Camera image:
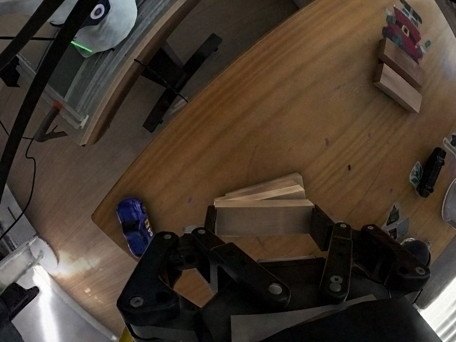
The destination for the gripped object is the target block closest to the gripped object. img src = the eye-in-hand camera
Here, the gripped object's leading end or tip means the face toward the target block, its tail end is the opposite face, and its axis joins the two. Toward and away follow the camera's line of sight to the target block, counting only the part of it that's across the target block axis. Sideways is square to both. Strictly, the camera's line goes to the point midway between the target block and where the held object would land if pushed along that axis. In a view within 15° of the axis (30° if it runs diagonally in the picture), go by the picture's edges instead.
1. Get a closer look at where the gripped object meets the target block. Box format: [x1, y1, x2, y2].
[180, 100, 360, 280]
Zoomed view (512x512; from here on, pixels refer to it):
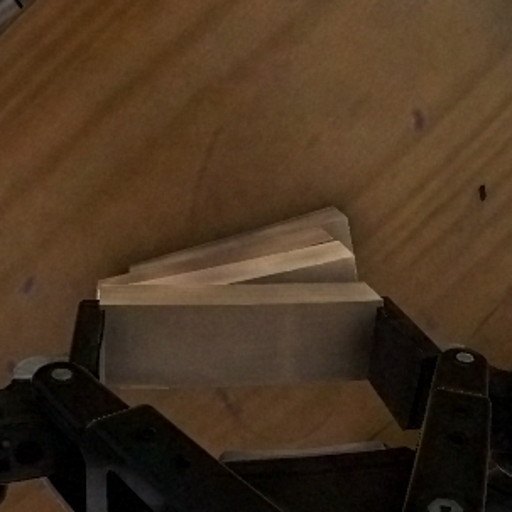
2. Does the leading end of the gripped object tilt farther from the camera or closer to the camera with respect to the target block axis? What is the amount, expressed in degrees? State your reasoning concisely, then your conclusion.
Leading end at [235, 324]
10 mm back along its center line: [241, 339]
If it were straight, that would be at [241, 340]
The difference has a component of 0.9 px closer to the camera
At about 3.22 px/mm, that's 0.9 / 3.22 = 0.3 mm
Its tail end leans asin(0.3 / 10) = 2° that way, so its leading end points farther from the camera
=> farther, 2 degrees
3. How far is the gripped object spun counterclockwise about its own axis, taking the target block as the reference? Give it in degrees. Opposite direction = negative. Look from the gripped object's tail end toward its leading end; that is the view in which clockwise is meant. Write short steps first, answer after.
Across its leading end, its midline runs from [101, 324] to [359, 320]
Matched to the target block, that would run from [104, 350] to [360, 295]
So it's rolled about 12° clockwise
=> -12
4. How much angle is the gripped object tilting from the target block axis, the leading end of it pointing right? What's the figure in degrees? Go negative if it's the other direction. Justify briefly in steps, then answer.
Leading end at [235, 324]
10 mm back along its center line: [241, 339]
If it were straight, that would be at [241, 340]
The difference has a component of 0.4 px right
At about 3.75 px/mm, that's 0.4 / 3.75 = 0.1 mm
Its tail end leans asin(0.1 / 10) = 1° that way, so its leading end points left
=> -1
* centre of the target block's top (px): [233, 322]
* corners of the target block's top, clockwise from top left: [93, 308], [355, 254], [361, 330], [113, 383]
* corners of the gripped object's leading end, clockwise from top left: [100, 283], [364, 281], [353, 357], [101, 363]
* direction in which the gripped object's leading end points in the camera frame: [-0.01, -0.22, 0.98]
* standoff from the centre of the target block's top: 1.9 mm
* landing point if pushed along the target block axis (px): [234, 321]
